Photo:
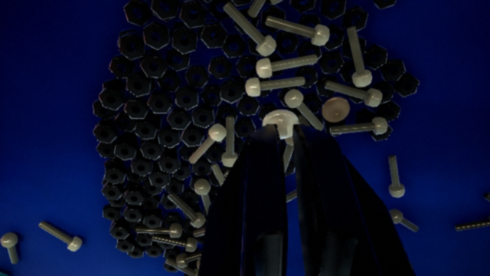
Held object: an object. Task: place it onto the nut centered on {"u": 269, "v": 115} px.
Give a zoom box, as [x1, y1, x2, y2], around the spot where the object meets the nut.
[240, 40, 350, 150]
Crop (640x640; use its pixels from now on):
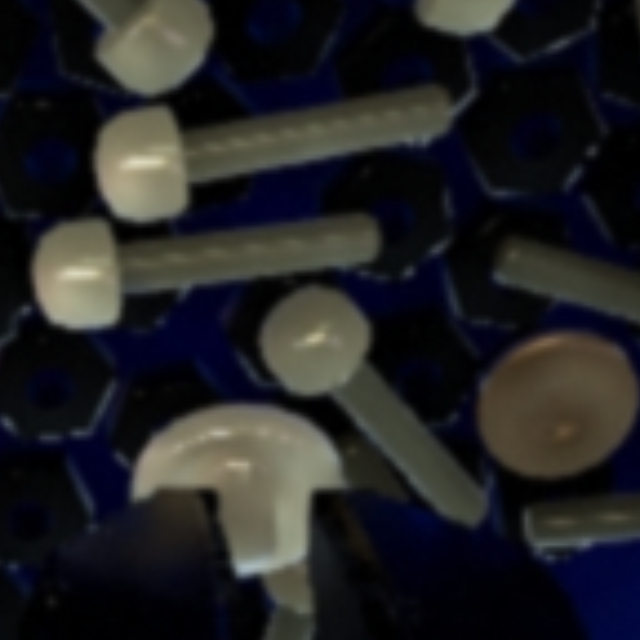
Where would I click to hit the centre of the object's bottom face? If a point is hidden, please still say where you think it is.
(236, 482)
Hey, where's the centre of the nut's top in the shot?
(175, 436)
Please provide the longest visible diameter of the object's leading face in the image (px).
209
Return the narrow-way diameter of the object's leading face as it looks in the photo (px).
151
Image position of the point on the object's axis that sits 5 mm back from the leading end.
(242, 546)
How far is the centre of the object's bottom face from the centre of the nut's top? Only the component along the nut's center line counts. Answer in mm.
15.1 mm
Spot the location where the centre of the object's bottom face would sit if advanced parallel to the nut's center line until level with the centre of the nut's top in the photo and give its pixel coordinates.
(205, 363)
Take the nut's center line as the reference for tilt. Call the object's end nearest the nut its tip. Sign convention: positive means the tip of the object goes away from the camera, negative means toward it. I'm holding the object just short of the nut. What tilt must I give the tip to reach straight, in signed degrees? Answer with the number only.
13
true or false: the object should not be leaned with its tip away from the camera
false
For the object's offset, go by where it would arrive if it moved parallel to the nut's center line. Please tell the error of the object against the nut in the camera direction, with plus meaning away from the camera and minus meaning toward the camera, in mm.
-4.5 mm
